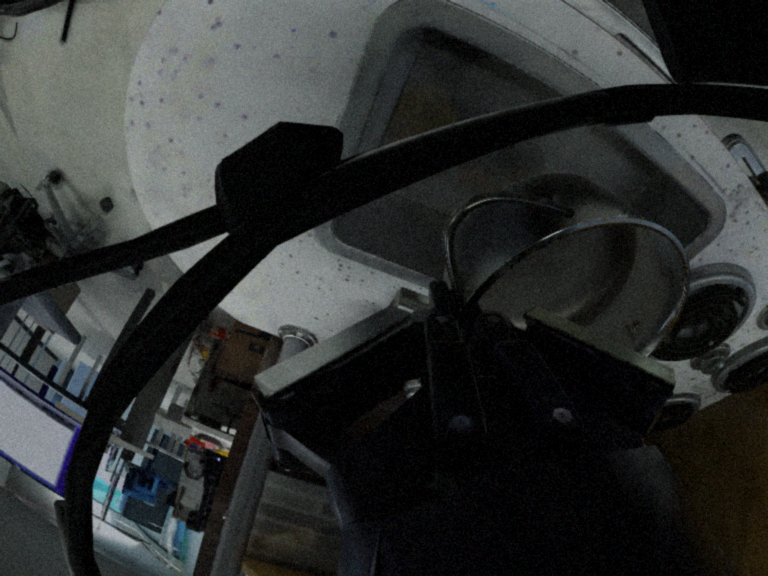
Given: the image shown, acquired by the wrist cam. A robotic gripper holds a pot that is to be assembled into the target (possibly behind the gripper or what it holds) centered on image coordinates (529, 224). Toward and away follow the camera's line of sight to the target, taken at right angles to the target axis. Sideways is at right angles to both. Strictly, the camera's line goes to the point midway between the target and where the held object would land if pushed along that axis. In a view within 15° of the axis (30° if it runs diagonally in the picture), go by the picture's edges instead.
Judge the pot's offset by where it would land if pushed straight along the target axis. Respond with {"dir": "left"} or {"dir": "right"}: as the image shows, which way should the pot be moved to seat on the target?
{"dir": "left"}
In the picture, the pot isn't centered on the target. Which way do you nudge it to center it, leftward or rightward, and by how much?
Leftward, 2.6 mm
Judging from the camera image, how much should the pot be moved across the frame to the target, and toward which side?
2.6 mm toward the left
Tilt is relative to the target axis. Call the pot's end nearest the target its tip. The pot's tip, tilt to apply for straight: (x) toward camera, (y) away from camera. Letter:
x
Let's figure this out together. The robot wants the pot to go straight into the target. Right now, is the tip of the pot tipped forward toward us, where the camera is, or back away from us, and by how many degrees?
Back away from us, 5 degrees.
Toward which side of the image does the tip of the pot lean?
Left
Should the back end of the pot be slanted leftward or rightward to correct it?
It should be slanted leftward.
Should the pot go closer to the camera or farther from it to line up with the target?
Closer
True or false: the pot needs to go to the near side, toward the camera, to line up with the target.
True
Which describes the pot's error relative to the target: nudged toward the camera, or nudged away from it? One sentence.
It's nudged away from the camera.
